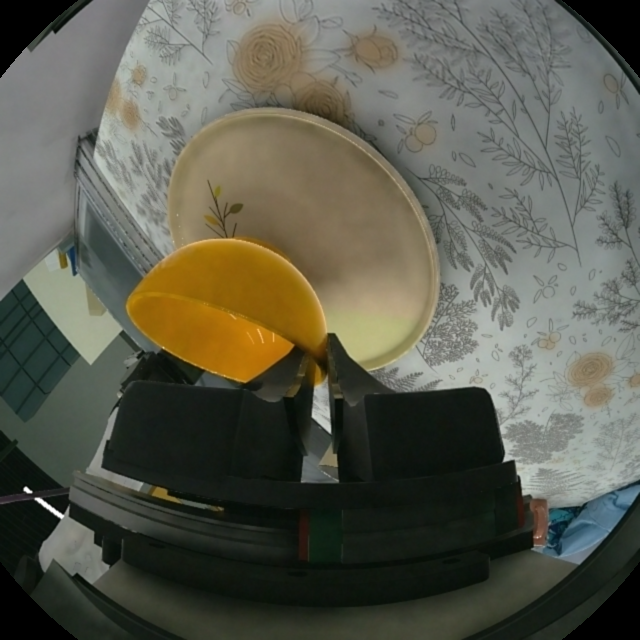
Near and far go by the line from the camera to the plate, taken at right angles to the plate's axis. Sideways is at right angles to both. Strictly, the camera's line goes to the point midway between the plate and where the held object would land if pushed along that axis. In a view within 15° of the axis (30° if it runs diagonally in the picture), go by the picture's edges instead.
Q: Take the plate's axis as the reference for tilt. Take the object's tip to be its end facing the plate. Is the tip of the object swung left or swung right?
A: It's swung left.
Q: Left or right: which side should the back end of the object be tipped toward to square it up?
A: Left
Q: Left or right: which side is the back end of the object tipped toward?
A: Right
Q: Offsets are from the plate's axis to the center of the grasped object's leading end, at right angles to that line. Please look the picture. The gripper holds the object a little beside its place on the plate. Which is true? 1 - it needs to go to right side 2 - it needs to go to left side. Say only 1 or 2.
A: 1
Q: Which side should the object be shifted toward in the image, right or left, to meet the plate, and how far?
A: Right, 11.7 mm
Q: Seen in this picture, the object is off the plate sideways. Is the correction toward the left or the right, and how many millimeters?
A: Toward the right, 11.7 mm
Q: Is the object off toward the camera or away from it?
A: toward
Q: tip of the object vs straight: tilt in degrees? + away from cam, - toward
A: -2.1°
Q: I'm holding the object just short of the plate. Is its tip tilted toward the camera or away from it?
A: Toward the camera.
